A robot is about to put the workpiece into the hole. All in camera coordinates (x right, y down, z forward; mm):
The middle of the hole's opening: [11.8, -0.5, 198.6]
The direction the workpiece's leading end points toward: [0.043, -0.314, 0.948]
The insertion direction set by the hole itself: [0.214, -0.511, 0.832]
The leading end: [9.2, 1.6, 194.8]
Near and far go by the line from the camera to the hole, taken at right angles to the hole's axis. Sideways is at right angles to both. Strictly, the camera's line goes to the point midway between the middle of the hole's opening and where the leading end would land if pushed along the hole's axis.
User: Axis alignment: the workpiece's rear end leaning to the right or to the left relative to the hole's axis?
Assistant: Right

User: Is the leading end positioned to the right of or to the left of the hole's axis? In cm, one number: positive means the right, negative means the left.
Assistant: -0.16

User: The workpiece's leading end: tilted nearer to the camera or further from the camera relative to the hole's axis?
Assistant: Further
